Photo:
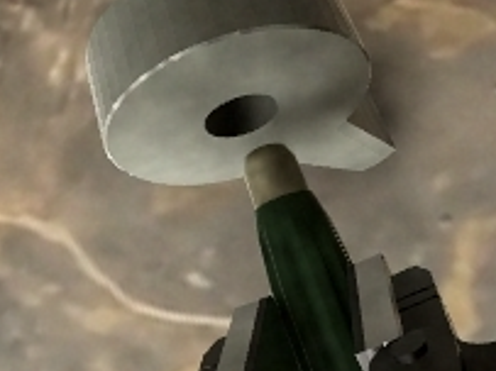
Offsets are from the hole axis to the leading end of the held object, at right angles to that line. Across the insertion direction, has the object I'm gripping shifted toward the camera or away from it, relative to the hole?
It has shifted away from the camera.
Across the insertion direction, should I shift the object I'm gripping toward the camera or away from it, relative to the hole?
I should shift it toward the camera.
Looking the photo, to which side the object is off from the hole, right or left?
Right
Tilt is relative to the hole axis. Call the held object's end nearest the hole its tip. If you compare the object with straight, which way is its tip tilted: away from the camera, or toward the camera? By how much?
Toward the camera, 7 degrees
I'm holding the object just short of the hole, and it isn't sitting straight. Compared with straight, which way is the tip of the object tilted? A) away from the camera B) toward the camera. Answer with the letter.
B
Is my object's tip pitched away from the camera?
No.
